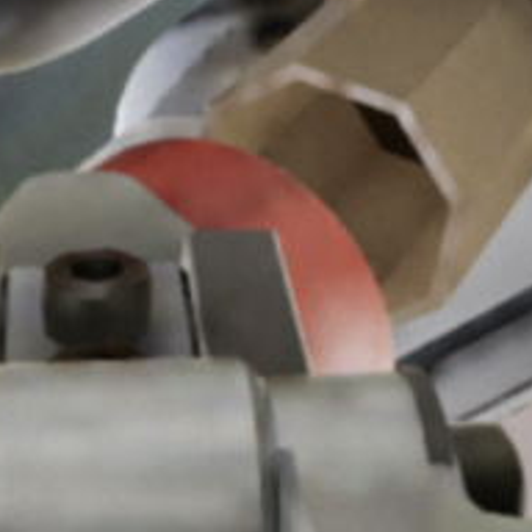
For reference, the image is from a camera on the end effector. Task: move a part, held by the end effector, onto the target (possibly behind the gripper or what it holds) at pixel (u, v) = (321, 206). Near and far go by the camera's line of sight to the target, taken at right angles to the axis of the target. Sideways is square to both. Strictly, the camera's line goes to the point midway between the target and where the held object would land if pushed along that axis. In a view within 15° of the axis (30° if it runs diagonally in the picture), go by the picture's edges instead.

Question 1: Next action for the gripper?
Tilt the part's tail end 5° to the right, pivoting on its leading end. Shift the part 4 mm nearer to the camera. Then push it straight on.

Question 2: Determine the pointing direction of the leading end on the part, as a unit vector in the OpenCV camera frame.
[0.50, -0.23, 0.84]

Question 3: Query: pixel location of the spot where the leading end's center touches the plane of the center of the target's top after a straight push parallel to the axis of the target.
(297, 231)

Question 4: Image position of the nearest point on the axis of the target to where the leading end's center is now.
(243, 293)

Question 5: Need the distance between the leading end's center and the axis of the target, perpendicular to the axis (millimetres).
4 mm
